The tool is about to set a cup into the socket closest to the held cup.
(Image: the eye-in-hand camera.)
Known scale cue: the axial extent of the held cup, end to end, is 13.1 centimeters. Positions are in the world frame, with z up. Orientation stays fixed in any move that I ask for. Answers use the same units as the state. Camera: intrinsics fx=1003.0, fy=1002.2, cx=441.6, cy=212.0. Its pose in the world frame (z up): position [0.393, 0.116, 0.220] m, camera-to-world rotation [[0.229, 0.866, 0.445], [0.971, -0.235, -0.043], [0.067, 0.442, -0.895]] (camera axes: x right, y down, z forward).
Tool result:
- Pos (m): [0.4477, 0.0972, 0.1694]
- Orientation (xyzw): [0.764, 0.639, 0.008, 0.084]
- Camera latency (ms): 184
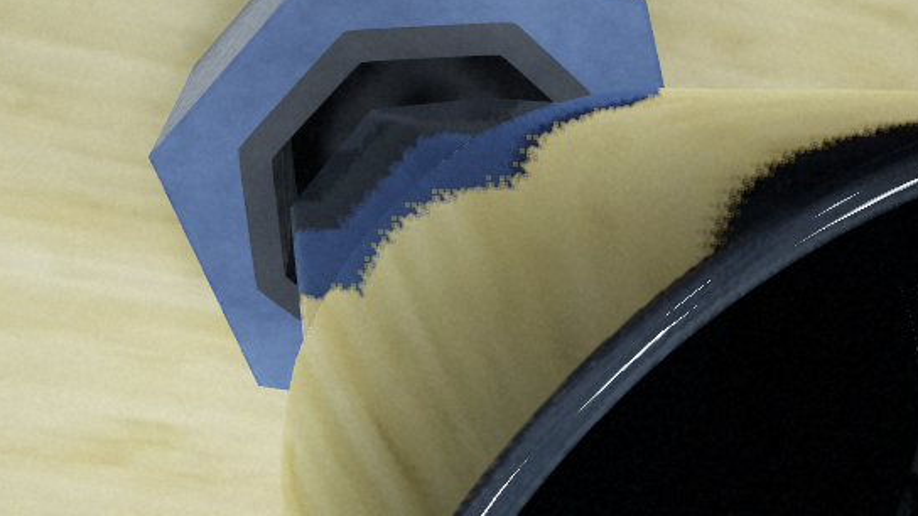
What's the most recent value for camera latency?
184 ms
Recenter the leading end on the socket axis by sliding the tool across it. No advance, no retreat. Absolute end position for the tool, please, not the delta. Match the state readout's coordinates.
[0.4472, 0.0973, 0.1694]
